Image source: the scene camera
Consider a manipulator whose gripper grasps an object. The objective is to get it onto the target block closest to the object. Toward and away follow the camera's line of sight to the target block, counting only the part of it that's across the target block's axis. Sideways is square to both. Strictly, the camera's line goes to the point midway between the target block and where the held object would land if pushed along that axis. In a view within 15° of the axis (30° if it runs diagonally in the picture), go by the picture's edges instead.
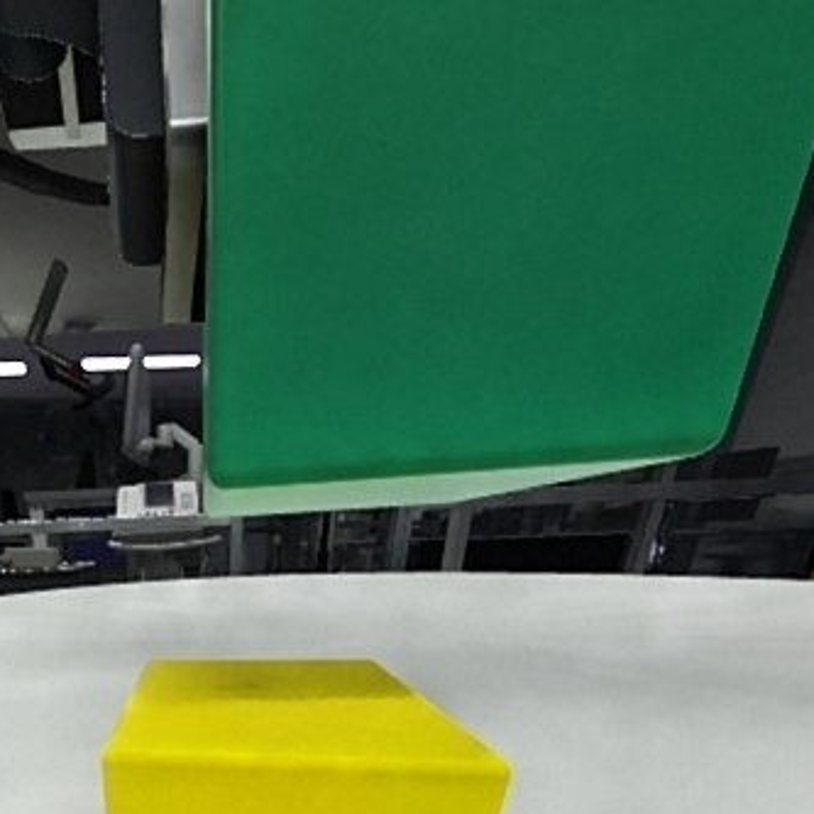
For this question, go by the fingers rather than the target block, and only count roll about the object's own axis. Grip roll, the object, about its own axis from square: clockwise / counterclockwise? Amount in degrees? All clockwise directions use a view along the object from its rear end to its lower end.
Clockwise, 7°
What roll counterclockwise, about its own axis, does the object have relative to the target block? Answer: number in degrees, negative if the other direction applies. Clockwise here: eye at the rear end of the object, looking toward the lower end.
1
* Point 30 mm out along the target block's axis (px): [281, 501]
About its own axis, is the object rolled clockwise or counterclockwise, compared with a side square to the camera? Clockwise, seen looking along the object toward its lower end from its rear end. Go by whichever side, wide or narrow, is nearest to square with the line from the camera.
Counterclockwise
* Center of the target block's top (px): [269, 692]
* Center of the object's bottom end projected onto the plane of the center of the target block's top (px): [345, 683]
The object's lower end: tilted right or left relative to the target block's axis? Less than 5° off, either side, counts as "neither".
neither
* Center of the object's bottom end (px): [367, 497]
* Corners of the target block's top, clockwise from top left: [146, 657], [375, 657], [523, 763], [96, 750]
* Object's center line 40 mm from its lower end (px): [401, 158]
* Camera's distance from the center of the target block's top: 8.1 cm
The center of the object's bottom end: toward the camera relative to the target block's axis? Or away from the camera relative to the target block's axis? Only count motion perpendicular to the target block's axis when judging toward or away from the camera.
Away
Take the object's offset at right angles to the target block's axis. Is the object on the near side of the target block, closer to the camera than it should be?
No
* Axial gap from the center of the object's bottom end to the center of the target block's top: 30.1 mm
